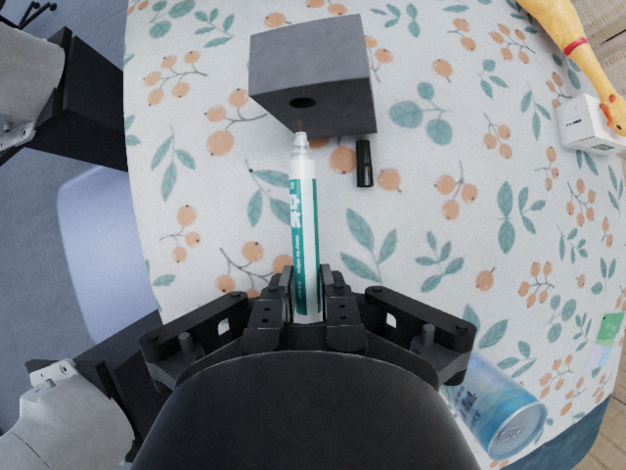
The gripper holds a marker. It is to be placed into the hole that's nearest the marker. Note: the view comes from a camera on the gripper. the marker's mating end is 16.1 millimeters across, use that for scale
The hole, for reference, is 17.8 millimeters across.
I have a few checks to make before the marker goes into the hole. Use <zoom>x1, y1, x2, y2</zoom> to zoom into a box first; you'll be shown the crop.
<zoom>200, 30, 380, 210</zoom>
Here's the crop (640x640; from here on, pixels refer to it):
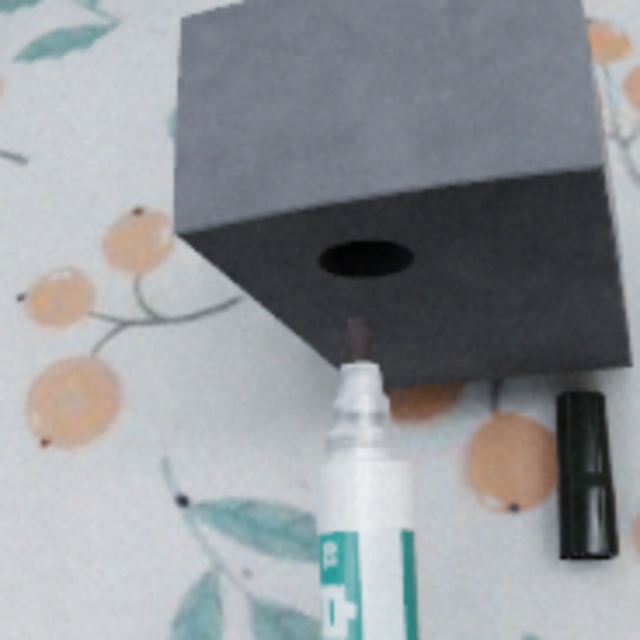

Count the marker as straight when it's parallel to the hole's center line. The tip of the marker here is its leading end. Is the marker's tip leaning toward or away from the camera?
It's leaning toward the camera.

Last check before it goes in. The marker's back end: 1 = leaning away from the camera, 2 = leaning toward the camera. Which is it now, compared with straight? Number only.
1

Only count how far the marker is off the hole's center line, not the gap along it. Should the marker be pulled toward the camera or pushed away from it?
pushed

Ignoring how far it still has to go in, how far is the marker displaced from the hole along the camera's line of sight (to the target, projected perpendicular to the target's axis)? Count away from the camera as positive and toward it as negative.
-12 mm
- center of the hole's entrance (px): [366, 259]
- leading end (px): [357, 319]
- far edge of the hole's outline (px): [366, 278]
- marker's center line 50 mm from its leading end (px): [370, 610]
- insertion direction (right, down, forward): [-0.04, -1.00, -0.05]
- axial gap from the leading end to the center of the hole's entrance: 16 mm
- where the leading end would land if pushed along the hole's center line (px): [354, 234]
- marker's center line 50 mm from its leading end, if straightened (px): [369, 609]
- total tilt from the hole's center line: 5 degrees
